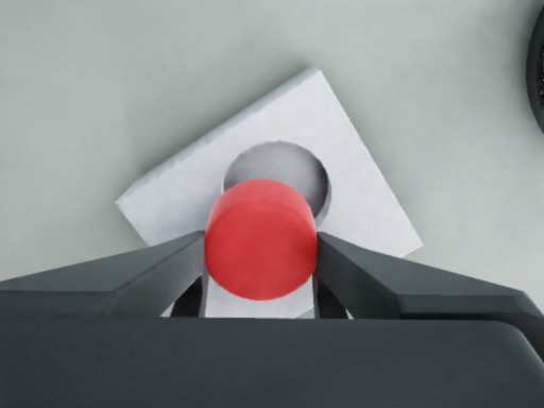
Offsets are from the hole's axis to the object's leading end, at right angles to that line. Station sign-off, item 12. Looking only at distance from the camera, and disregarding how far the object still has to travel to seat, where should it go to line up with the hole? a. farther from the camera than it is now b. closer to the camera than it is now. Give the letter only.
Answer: b
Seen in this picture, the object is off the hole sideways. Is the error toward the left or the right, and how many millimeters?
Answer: Toward the left, 4 mm
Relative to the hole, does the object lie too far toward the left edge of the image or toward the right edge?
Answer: It lies too far toward the left edge.
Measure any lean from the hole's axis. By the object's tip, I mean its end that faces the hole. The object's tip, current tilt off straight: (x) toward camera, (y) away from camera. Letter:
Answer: x
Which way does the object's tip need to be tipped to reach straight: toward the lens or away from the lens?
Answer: Away from the lens, by 6°.
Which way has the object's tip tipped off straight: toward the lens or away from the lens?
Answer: Toward the lens, by 6°.
